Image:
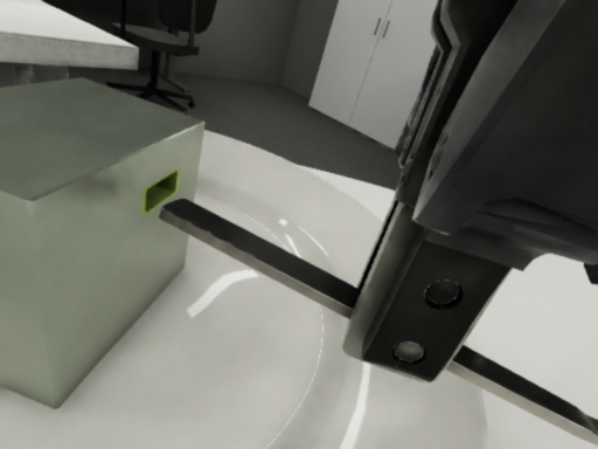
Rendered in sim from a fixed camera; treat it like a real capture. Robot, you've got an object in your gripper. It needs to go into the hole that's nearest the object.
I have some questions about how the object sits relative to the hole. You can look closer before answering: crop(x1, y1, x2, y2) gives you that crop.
crop(40, 80, 320, 360)
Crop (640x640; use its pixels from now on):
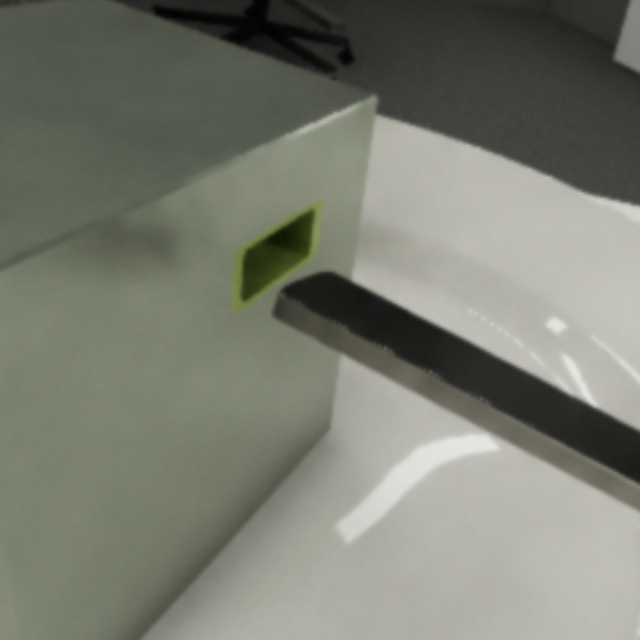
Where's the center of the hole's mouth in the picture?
(279, 253)
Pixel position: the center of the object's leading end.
(298, 290)
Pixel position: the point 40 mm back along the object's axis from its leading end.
(614, 457)
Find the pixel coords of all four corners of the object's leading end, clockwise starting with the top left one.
(272, 290), (328, 267), (321, 290), (265, 314)
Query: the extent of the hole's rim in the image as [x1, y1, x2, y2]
[240, 206, 315, 305]
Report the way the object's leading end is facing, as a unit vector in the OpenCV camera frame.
[-0.89, -0.46, 0.06]
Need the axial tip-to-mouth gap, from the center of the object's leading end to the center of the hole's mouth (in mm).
7.9 mm
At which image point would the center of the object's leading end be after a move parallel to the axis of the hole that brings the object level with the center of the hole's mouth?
(234, 266)
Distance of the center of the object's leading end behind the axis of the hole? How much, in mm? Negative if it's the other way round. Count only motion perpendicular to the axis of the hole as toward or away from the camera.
-9.3
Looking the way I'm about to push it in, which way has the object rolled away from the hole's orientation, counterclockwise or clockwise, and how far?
Clockwise, 10°.
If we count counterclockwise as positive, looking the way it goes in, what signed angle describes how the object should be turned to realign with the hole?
10°
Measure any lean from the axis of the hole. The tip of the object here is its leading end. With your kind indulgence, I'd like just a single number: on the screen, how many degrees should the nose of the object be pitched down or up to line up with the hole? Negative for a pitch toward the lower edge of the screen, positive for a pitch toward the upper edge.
-7°
